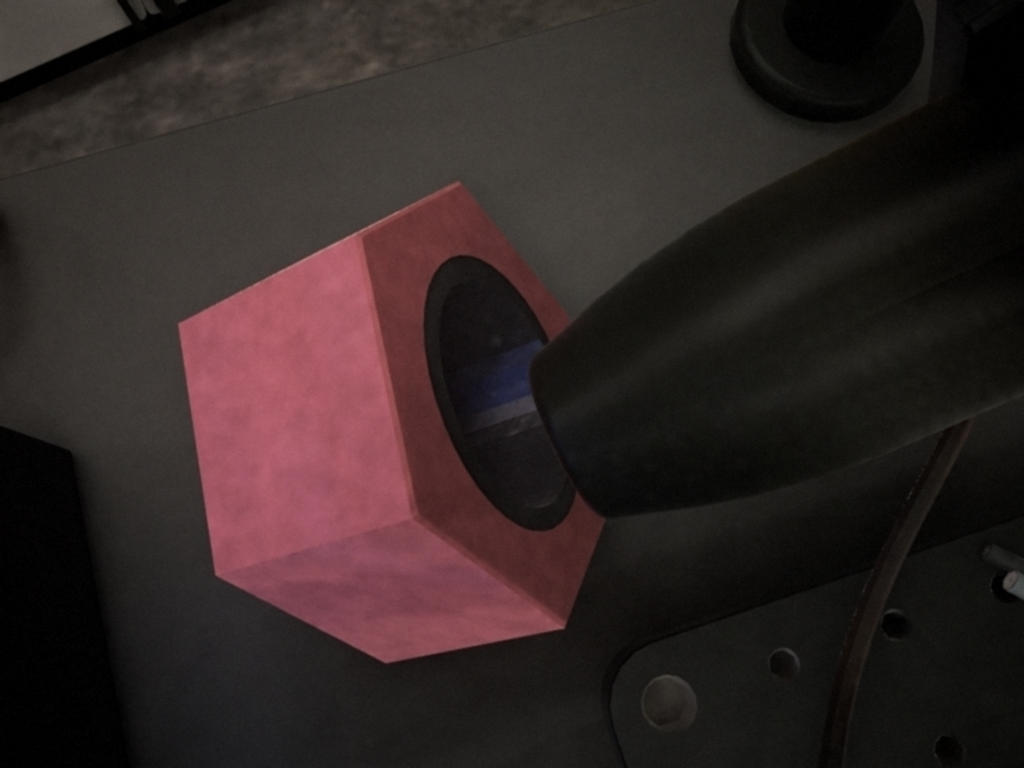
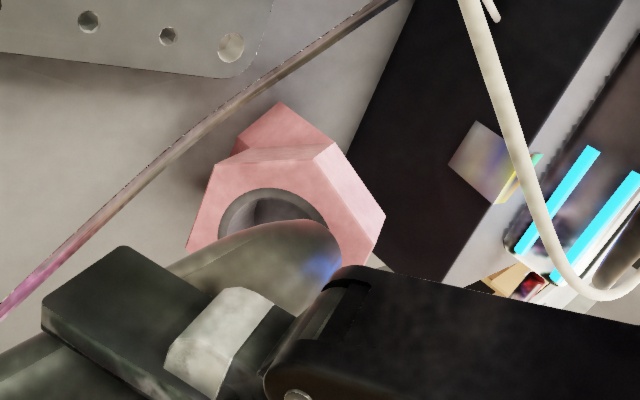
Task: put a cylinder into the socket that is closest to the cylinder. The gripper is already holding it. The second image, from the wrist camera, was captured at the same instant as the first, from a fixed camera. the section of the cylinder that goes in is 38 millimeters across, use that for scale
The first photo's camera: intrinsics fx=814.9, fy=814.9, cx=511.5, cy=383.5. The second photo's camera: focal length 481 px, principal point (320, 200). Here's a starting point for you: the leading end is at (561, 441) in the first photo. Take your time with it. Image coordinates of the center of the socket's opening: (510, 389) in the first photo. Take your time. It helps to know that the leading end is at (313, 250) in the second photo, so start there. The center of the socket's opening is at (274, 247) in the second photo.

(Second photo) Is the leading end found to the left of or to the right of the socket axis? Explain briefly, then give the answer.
Leading end at (313, 250), socket at (274, 247)
Gap along the axis ≈ 13.8 mm
Pushed straight in, it lands at (322, 237)
Its miss has a component of 48.6 px to the right
Scale that way ≈ 2.48 px/mm
Offset = 48.6 / 2.48 = 19.6 mm
Final answer: Right

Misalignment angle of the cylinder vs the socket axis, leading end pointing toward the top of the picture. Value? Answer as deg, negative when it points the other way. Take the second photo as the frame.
3

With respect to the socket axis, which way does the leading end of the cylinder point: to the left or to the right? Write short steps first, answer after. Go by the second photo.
Leading end at (313, 250)
50 mm back along its center line: (217, 321)
If it were straight, that would be at (264, 322)
The difference has a component of 50.5 px to the left
At about 3.54 px/mm, that's 50.5 / 3.54 = 14.3 mm
Its back end leans asin(14.3 / 50) = 17° that way, so its leading end points to the right
Final answer: Right

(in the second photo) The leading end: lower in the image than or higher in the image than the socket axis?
Higher
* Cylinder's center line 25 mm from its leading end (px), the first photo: (724, 365)
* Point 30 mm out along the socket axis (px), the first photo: (675, 331)
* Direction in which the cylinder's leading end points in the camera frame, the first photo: [-0.88, 0.43, 0.18]
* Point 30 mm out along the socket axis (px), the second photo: (244, 279)
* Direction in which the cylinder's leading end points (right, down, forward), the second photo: [0.51, -0.30, 0.81]
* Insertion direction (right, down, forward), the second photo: [0.24, -0.27, 0.93]
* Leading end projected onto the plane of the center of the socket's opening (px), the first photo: (481, 466)

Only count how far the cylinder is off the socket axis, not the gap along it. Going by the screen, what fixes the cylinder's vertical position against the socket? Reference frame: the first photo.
Bring it higher

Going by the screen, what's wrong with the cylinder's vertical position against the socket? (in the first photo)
It's low
